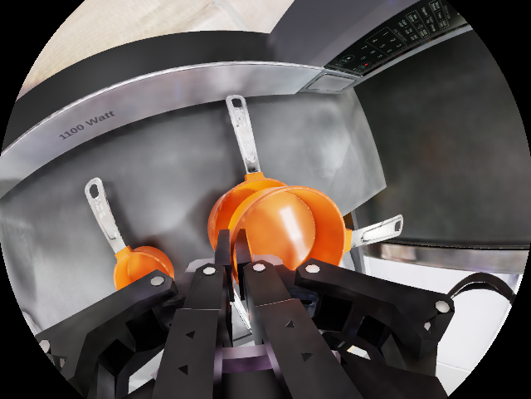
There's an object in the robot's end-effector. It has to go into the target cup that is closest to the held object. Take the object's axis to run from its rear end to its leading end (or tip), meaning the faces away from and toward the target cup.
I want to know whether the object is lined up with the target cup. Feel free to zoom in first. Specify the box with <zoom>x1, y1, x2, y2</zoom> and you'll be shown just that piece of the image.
<zoom>150, 140, 350, 340</zoom>
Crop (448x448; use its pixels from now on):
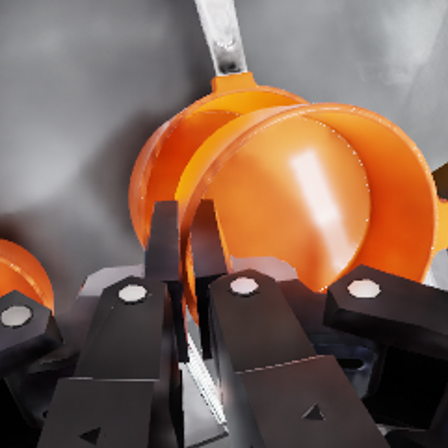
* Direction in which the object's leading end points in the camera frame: [-0.28, -0.09, 0.96]
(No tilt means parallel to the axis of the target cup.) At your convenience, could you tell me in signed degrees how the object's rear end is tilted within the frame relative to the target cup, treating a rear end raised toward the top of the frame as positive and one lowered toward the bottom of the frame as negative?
-10°
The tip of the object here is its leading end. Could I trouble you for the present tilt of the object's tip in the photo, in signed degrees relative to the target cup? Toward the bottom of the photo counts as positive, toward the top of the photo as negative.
-10°
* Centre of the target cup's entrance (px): (261, 206)
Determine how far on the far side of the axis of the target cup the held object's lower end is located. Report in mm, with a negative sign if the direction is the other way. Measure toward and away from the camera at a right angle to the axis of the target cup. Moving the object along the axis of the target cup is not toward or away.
-0.6
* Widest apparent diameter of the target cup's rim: 227 px
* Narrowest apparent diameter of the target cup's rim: 206 px
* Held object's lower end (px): (281, 215)
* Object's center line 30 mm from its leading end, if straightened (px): (334, 228)
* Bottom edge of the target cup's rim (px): (233, 316)
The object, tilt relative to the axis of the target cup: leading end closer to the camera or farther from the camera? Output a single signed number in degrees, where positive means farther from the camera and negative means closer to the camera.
6
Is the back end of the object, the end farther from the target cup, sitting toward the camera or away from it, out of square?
Toward the camera
